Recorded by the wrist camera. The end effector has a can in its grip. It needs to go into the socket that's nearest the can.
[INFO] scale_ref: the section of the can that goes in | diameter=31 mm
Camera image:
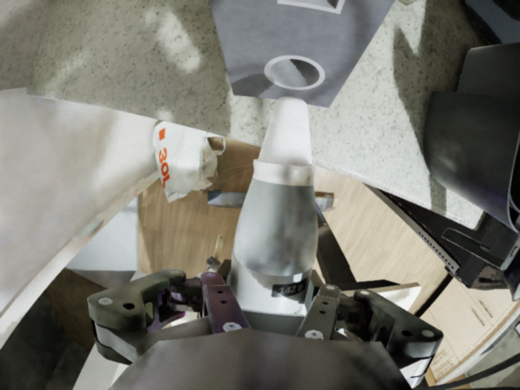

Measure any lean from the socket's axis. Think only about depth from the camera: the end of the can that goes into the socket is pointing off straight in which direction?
Toward the camera
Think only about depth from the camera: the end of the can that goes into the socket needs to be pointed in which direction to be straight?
Away from the camera
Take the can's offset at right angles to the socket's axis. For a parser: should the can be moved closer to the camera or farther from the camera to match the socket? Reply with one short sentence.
It should be moved farther from the camera.
